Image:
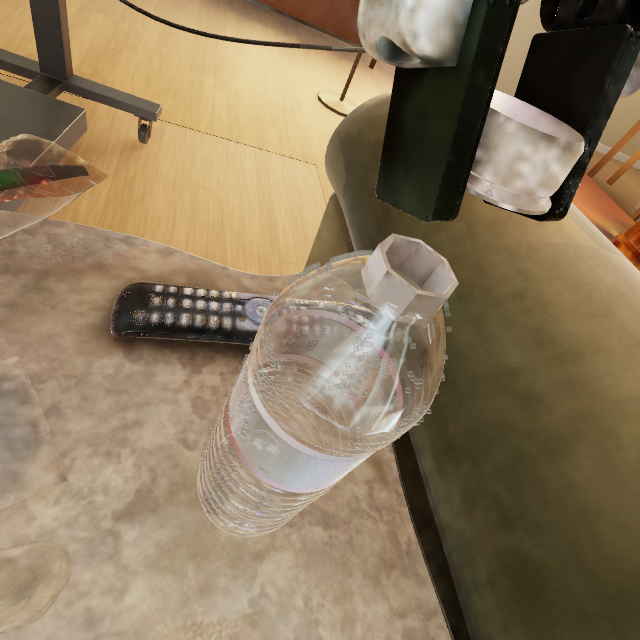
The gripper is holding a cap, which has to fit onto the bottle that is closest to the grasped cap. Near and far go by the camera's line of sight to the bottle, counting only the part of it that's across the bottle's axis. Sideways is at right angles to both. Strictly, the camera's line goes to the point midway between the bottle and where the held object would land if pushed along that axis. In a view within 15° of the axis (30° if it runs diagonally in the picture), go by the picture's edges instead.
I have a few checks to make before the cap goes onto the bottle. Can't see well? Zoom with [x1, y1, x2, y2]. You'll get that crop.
[260, 50, 580, 370]
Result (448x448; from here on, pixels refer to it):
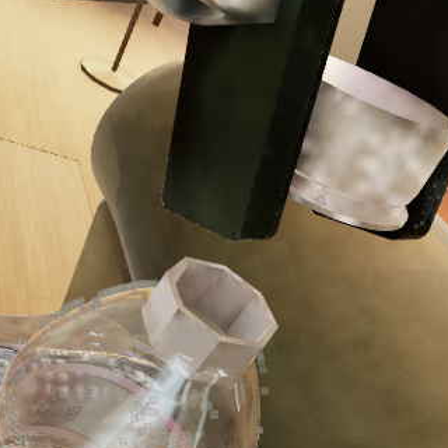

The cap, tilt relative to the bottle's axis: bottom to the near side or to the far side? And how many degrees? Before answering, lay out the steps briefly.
If it were straight, the cap would be seen about 74° from end-on
It's seen about 75° from end-on
Its upper end leans 75 - 74 = 1° to the far side, so its bottom points to the near side
Final answer: 1° to the near side

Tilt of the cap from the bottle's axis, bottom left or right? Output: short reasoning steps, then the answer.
Bottom at (315, 178)
10 mm back along its center line: (354, 115)
If it were straight, that would be at (360, 119)
The difference has a component of 6.8 px left
At about 6.83 px/mm, that's 6.8 / 6.83 = 1.0 mm
Its upper end leans asin(1.0 / 10) = 6° that way, so its bottom points right
Final answer: Right

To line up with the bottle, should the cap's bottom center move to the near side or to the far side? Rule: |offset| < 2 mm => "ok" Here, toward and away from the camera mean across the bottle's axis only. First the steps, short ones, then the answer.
Bottom at (315, 178), bottle at (222, 300)
Gap along the axis ≈ 27.1 mm
Pushed straight on, it lands at (223, 298)
Its miss has a component of 1.8 px to the far side
Scale that way ≈ 2.66 px/mm
Offset = 1.8 / 2.66 = 0.7 mm
Final answer: ok

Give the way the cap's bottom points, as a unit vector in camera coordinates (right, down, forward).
[-0.29, 0.68, 0.67]
